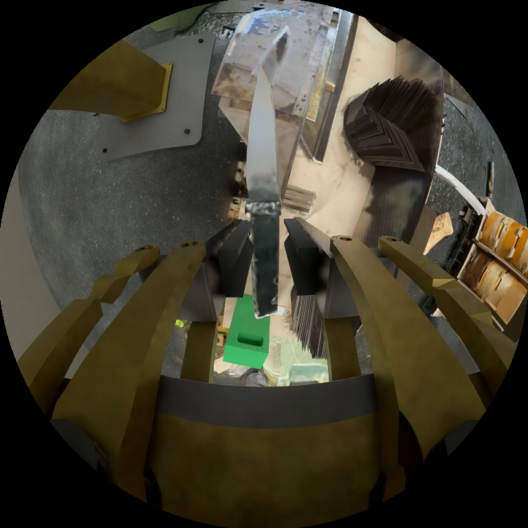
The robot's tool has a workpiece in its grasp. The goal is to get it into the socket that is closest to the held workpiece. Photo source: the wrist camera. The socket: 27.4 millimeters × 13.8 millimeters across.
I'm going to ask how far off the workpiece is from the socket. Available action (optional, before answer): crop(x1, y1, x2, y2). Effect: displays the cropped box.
crop(200, 210, 350, 360)
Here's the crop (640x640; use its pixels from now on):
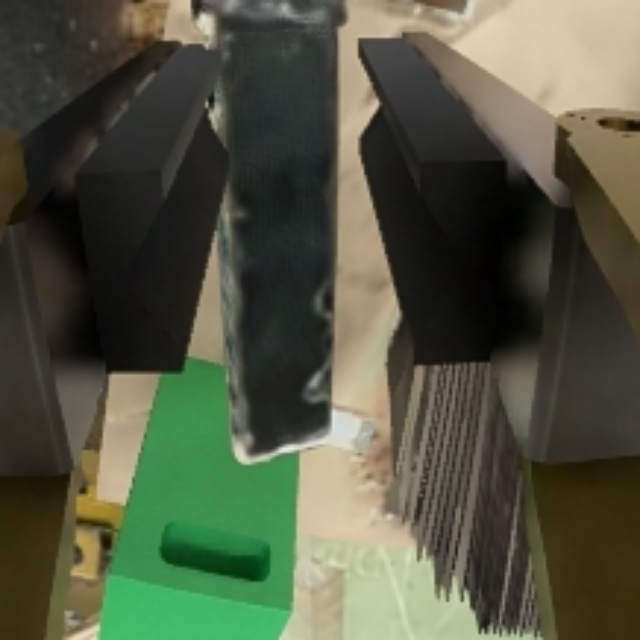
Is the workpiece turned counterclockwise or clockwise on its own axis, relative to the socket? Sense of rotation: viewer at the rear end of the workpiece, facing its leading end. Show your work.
Across its leading end, its midline runs from [235, 459] to [327, 436]
Matched to the socket, that would run from [233, 447] to [330, 448]
So it's rolled about 21° counterclockwise
Answer: counterclockwise
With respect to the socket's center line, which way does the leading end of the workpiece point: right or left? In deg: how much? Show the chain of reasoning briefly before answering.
Leading end at [282, 448]
50 mm back along its center line: [277, 247]
If it were straight, that would be at [350, 258]
The difference has a component of 72.8 px left
At about 5.53 px/mm, that's 72.8 / 5.53 = 13.2 mm
Its rear end leans asin(13.2 / 50) = 15° that way, so its leading end points right
Answer: right, 15°
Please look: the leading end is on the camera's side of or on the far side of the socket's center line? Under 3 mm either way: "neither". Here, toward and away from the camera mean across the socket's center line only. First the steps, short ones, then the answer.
Leading end at [282, 448], socket at [216, 551]
Gap along the axis ≈ 36.4 mm
Pushed straight in, it lands at [245, 545]
Its miss has a component of 15.4 px away from the camera
Scale that way ≈ 3.12 px/mm
Offset = 15.4 / 3.12 = 4.9 mm
Answer: far side
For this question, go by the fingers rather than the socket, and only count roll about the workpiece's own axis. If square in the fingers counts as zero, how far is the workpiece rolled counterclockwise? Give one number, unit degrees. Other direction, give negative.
+19
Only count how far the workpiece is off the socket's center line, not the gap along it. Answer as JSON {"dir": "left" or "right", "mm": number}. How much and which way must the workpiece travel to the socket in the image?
{"dir": "left", "mm": 6.3}
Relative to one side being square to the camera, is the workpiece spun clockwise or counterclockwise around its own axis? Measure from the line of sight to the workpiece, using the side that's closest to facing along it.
counterclockwise
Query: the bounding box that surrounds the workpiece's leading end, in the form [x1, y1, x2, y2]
[233, 429, 329, 467]
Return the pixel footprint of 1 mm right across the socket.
4.1
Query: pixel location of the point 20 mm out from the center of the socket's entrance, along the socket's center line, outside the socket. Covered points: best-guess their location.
[233, 501]
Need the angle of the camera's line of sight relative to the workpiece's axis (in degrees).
46°
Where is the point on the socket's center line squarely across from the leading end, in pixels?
[249, 453]
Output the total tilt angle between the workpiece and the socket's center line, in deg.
15°
